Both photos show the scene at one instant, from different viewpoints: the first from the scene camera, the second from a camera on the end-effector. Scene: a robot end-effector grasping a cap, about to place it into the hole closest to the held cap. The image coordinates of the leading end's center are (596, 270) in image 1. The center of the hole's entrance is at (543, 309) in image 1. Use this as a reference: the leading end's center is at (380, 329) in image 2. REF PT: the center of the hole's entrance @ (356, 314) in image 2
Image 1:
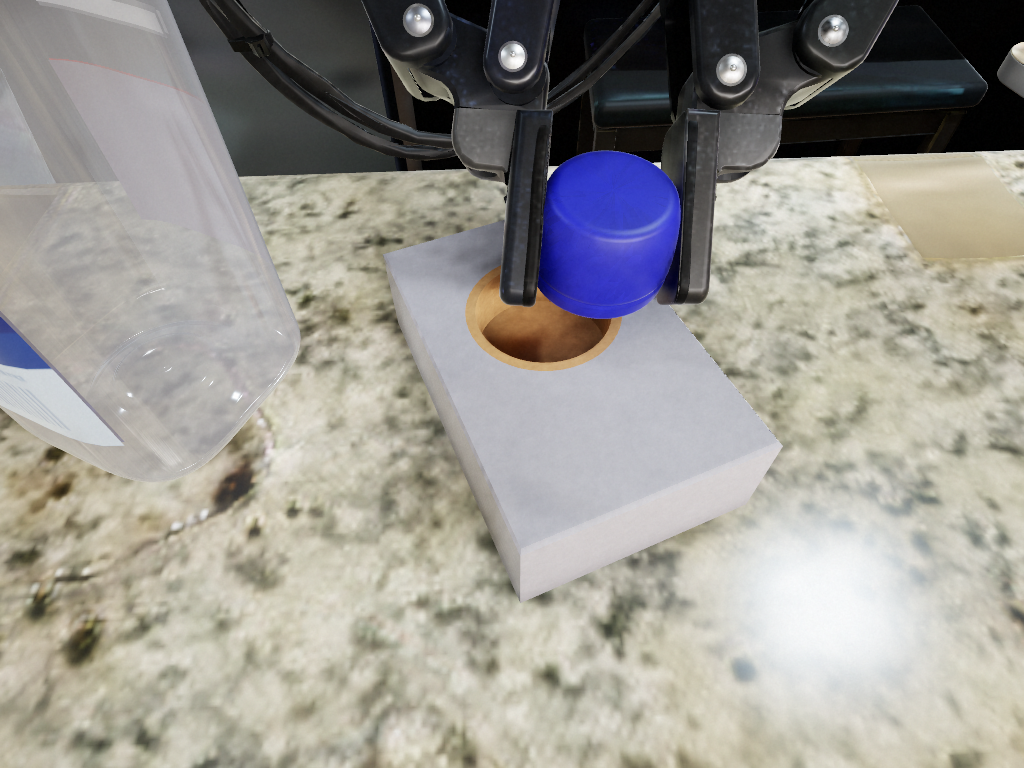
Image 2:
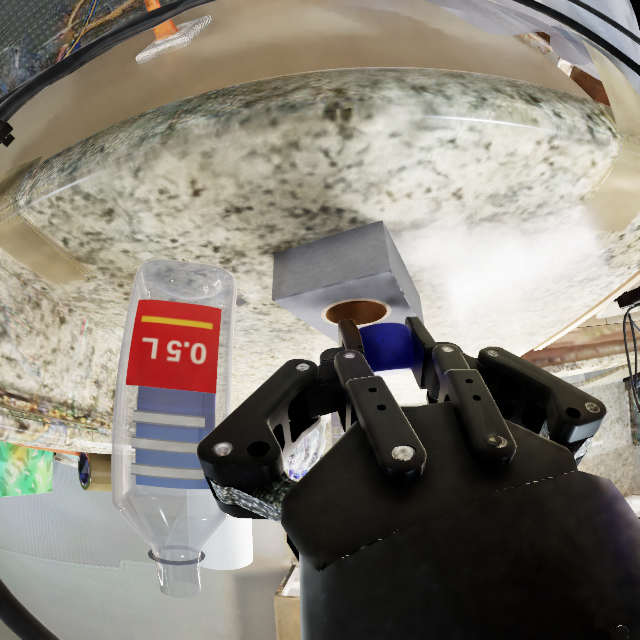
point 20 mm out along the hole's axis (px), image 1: (546, 245)
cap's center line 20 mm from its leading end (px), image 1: (609, 204)
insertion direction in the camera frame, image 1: [0.01, 0.60, 0.80]
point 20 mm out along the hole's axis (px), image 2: (358, 350)
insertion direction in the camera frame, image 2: [-0.02, -0.92, 0.38]
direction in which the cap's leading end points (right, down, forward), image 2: [-0.06, -0.96, 0.29]
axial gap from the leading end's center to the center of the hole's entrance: 10.4 mm
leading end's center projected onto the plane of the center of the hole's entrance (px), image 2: (378, 311)
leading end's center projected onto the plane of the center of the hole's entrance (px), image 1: (591, 302)
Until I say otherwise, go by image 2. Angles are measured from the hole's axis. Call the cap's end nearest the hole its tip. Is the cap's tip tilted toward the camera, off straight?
Yes.
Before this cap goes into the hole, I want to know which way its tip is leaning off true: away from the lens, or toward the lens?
Toward the lens
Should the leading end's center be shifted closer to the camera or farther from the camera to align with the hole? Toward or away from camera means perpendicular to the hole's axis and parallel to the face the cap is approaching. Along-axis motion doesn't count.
farther
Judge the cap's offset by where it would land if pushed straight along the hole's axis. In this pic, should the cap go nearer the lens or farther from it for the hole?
Farther
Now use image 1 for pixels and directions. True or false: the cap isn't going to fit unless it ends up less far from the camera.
True
